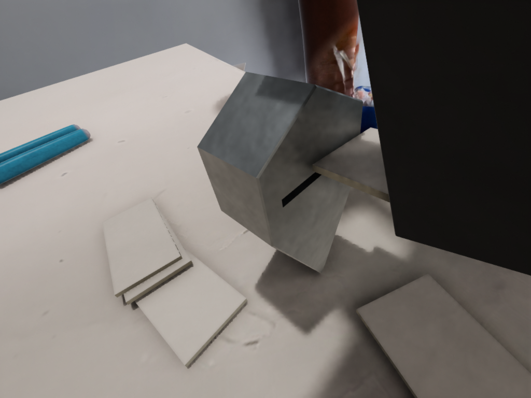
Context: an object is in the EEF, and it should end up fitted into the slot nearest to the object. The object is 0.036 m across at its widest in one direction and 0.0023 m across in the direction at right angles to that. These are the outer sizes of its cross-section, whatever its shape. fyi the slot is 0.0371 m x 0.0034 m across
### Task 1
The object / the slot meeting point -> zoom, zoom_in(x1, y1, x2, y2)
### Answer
zoom_in(220, 40, 430, 250)
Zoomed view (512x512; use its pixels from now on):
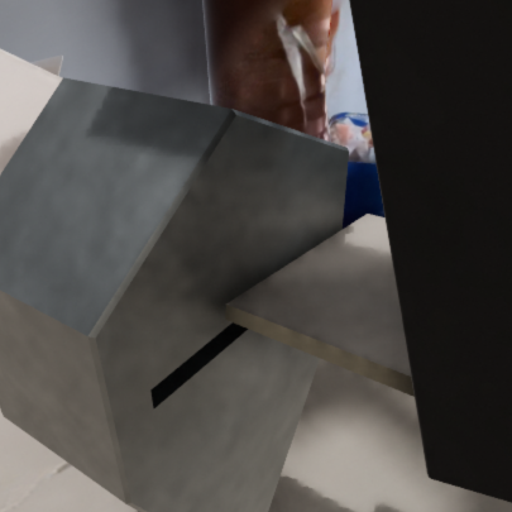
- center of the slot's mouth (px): (242,324)
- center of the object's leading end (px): (303,261)
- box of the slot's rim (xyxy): [150, 252, 317, 409]
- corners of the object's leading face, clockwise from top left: (226,304), (367,213), (365,227), (225,319)
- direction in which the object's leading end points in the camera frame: [-0.70, -0.39, 0.60]
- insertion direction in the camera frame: [-0.70, -0.40, 0.60]
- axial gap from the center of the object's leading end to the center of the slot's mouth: 0.8 mm
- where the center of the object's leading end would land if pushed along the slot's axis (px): (298,259)
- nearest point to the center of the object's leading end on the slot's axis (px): (246,326)
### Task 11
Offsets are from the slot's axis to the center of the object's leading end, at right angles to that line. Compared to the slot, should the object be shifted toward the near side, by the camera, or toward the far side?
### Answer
Toward the near side, 8.0 mm.
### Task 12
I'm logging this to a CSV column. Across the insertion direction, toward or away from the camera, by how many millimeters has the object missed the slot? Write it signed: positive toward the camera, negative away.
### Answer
-8.0
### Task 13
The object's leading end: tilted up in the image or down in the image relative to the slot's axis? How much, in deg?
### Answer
down, 1°
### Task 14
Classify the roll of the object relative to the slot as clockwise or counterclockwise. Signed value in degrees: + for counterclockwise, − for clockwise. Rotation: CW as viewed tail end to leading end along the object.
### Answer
-7
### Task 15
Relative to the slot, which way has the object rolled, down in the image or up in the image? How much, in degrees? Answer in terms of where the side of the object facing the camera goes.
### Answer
up, 7°
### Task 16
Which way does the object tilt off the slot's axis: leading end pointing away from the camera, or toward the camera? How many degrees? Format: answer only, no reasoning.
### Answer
0°
